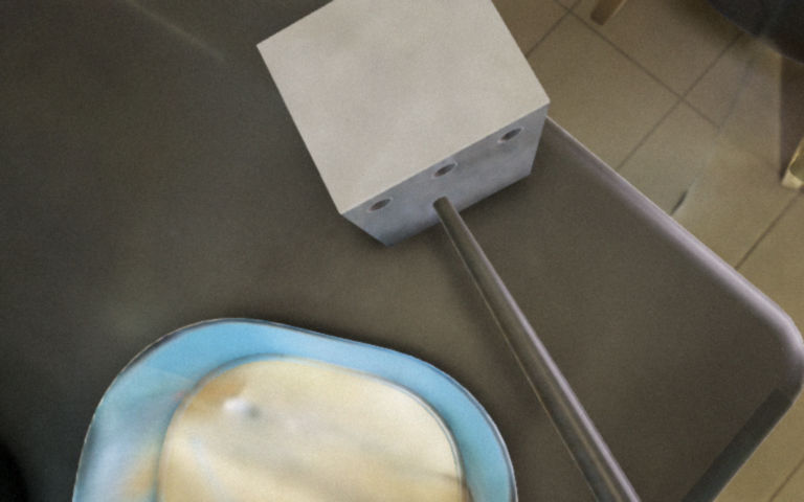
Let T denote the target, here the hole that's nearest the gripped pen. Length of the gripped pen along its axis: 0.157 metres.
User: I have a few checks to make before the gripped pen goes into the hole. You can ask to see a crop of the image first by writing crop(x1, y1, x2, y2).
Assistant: crop(350, 120, 540, 310)
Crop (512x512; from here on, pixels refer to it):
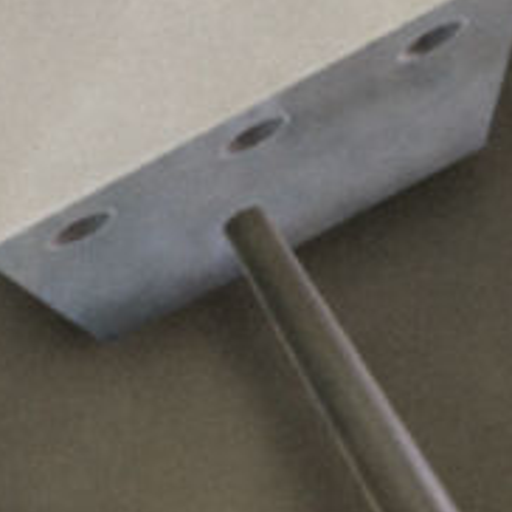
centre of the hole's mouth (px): (254, 136)
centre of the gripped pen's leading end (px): (237, 211)
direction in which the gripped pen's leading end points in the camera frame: [-0.45, -0.82, 0.35]
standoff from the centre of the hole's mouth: 5.6 mm
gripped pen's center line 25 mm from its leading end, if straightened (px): (384, 489)
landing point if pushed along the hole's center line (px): (206, 151)
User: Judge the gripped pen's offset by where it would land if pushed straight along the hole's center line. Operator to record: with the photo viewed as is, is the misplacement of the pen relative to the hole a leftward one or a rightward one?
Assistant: Leftward
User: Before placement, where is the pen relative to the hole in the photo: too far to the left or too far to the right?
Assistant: It's too far to the left.
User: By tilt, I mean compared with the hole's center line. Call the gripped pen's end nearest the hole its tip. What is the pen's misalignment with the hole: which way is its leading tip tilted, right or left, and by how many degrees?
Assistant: Left, 3 degrees
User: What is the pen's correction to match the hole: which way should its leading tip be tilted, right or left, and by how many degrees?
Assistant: Right, 3 degrees
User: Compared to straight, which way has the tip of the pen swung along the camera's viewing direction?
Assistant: Away from the camera
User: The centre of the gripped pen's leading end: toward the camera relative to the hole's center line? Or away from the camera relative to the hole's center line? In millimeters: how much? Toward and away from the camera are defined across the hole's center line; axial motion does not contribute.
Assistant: toward, 2.9 mm
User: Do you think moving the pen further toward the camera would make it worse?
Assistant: Yes
